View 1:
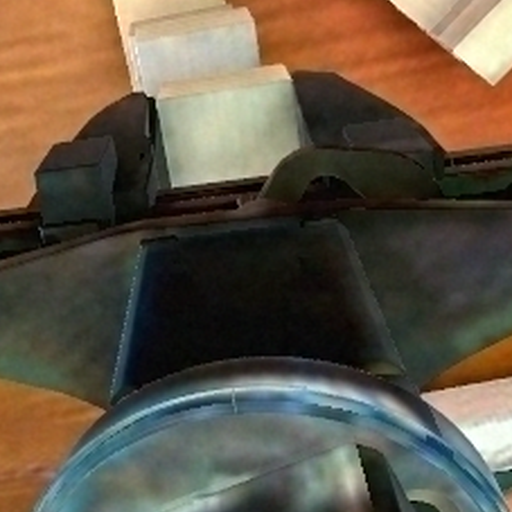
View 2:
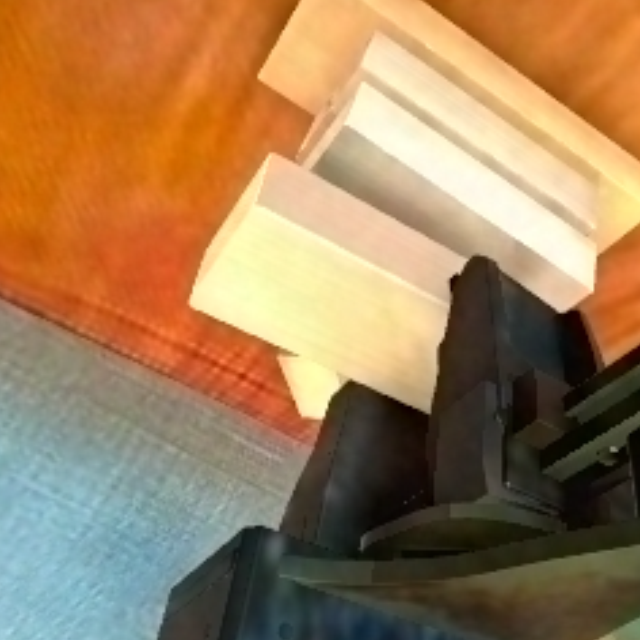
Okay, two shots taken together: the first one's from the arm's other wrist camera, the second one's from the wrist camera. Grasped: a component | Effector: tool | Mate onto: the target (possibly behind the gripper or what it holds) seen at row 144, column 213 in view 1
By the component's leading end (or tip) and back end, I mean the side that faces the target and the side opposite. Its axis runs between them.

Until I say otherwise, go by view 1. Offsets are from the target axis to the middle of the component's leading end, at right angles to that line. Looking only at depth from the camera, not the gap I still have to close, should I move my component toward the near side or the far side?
Toward the near side.

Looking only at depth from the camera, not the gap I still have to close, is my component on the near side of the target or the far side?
It's on the far side.

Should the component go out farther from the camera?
No

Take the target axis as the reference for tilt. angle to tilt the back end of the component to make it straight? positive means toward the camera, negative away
-6°

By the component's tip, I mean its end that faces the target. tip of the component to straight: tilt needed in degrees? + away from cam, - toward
-6°

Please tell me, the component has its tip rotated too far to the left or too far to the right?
Too far to the right.

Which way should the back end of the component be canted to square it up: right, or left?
It should be canted right.

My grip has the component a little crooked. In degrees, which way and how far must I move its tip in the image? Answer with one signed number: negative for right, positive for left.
3°

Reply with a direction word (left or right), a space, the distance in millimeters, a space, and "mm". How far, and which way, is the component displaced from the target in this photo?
right 4.2 mm

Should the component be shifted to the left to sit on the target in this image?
Yes
